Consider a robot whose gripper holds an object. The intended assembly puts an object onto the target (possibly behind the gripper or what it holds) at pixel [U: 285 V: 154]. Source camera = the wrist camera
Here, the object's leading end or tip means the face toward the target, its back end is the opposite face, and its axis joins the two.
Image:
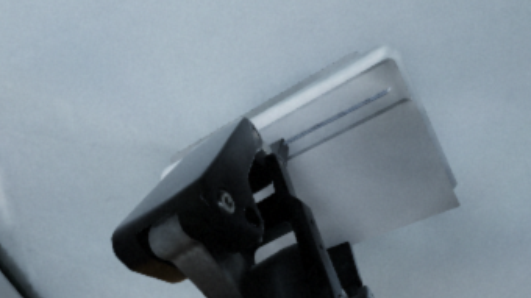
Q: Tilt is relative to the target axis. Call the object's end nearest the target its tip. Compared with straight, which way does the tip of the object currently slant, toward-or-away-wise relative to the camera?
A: Toward the camera
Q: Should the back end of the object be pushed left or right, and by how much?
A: Right, 6°
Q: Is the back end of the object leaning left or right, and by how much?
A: Left, 6°
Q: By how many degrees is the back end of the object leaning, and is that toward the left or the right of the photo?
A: 6°, toward the left.
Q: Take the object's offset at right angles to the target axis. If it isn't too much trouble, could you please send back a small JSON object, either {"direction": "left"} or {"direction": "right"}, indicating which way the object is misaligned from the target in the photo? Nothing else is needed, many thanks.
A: {"direction": "right"}
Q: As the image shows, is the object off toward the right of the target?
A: Yes
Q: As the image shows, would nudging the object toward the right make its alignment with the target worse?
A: Yes
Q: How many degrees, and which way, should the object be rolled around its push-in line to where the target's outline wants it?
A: 2° clockwise.
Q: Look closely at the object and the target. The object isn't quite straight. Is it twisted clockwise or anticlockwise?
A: anticlockwise
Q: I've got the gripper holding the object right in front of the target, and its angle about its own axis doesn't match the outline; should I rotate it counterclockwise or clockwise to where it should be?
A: Rotate it 2° clockwise.
